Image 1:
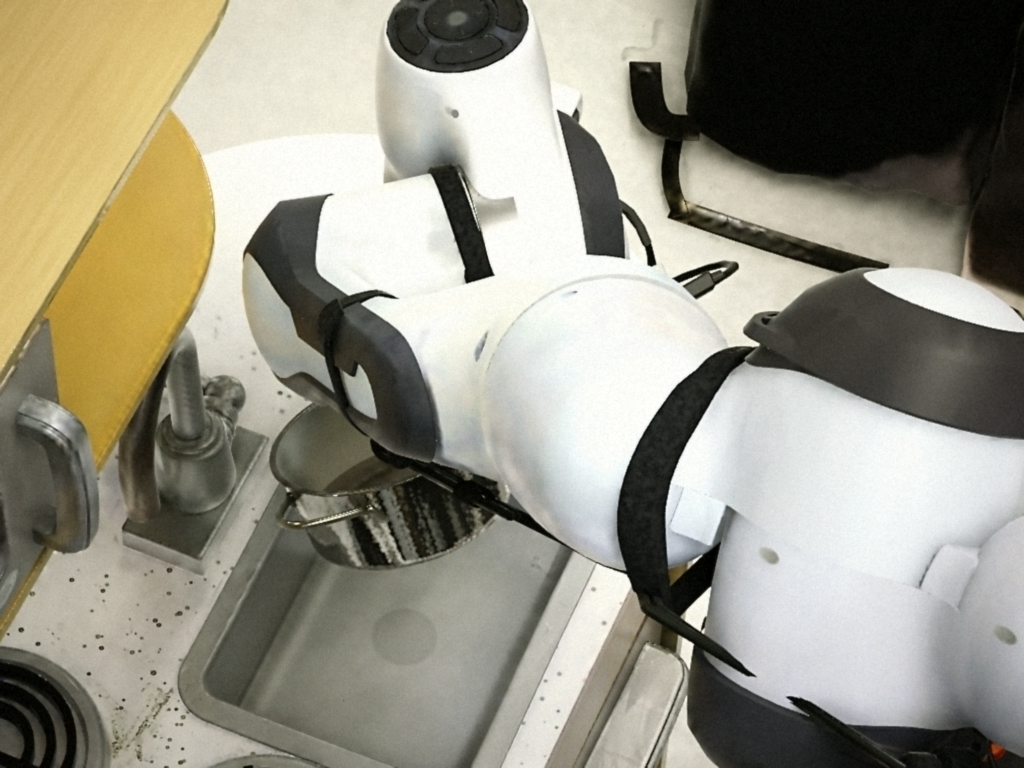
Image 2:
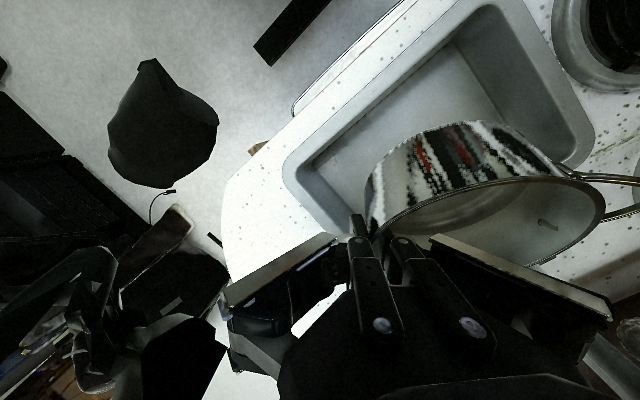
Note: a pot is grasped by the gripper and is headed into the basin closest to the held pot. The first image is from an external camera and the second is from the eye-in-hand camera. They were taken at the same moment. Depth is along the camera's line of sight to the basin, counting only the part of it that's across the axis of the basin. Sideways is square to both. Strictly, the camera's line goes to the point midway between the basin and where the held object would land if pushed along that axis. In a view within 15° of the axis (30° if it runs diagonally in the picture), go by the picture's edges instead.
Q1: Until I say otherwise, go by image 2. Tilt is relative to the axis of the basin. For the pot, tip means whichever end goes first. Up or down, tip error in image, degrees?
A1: Up 24°
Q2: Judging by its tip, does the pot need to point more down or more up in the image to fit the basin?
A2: down
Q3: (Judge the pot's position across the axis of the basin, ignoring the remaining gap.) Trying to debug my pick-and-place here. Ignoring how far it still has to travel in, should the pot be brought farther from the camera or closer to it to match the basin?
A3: Farther
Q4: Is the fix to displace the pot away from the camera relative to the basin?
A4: Yes
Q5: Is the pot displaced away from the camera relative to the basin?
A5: No
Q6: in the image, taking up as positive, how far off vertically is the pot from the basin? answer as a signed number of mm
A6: -8.2 mm
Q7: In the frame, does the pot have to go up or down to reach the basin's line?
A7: It has to go up in the frame.
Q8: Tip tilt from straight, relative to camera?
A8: 22° toward the camera.
